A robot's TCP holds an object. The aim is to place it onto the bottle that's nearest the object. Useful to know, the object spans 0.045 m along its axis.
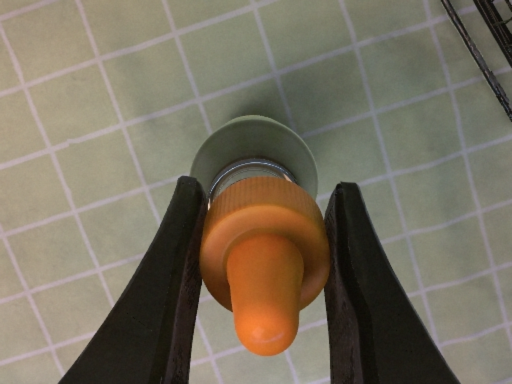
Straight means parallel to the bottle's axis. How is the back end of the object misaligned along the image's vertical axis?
Tilted down
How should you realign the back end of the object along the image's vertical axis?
Tilt it up
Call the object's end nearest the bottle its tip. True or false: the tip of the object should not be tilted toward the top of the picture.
True
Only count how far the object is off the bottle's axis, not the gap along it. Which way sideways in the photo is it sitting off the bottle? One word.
right
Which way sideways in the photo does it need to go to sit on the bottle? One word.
left
